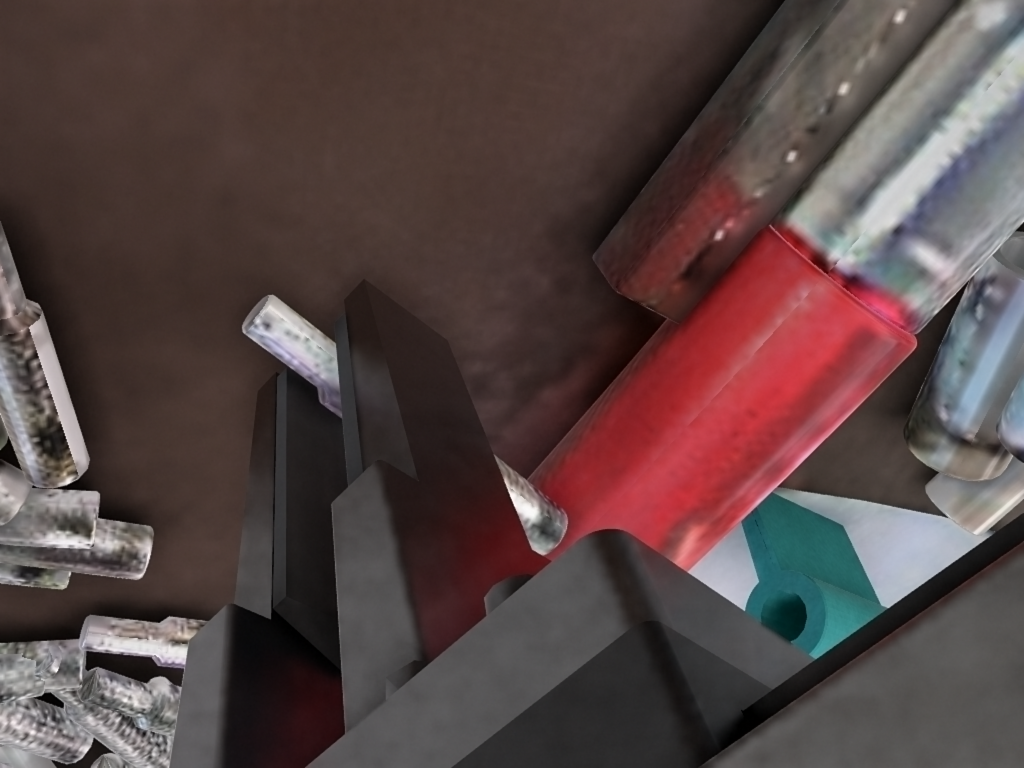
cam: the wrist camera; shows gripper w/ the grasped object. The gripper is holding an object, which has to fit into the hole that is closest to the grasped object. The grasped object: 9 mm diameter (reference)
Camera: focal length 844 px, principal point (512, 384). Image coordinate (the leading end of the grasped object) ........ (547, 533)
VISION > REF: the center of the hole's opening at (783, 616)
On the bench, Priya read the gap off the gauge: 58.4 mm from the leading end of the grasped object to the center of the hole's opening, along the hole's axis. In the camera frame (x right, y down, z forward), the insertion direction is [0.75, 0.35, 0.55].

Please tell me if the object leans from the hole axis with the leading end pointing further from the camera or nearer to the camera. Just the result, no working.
nearer
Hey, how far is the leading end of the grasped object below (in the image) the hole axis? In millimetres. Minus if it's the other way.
-0.1
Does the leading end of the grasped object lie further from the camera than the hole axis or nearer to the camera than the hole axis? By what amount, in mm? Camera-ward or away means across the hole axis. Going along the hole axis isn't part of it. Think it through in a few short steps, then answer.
Leading end at (547, 533), hole at (783, 616)
Gap along the axis ≈ 58.4 mm
Pushed straight in, it lands at (768, 610)
Its miss has a component of 16.3 px further from the camera
Scale that way ≈ 4.56 px/mm
Offset = 16.3 / 4.56 = 3.6 mm
Answer: 3.6 mm further
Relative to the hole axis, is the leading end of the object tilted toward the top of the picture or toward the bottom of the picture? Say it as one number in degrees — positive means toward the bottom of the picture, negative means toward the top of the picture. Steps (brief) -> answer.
Leading end at (547, 533)
50 mm back along its center line: (290, 338)
If it were straight, that would be at (249, 428)
The difference has a component of 100.8 px toward the top of the picture
At about 7.99 px/mm, that's 100.8 / 7.99 = 12.6 mm
Its back end leans asin(12.6 / 50) = 15° that way, so its leading end points toward the bottom of the picture
Answer: 15
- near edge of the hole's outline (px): (806, 624)
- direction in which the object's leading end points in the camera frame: [0.68, 0.58, 0.45]
